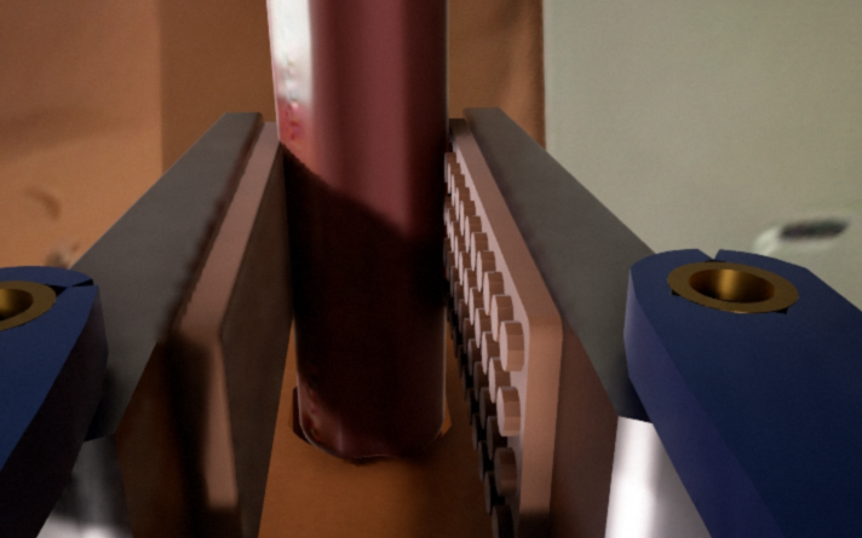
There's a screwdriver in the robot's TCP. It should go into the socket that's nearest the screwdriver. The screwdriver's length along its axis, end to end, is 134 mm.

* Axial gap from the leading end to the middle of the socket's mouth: 0.7 mm
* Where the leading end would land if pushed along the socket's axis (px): (374, 428)
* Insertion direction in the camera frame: [-0.05, 0.92, 0.39]
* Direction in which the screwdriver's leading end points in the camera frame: [0.01, 0.92, 0.40]
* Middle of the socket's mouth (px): (371, 407)
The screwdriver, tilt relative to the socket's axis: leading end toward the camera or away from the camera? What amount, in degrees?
0.1 deg away
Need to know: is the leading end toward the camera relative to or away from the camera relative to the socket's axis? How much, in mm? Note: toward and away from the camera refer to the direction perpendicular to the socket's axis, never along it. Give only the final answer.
5.3 mm toward
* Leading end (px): (374, 424)
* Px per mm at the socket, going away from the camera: 3.9
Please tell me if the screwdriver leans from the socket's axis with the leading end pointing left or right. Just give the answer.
Right
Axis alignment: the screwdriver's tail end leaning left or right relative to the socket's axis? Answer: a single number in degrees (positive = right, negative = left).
-3.6
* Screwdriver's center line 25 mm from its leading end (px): (368, 238)
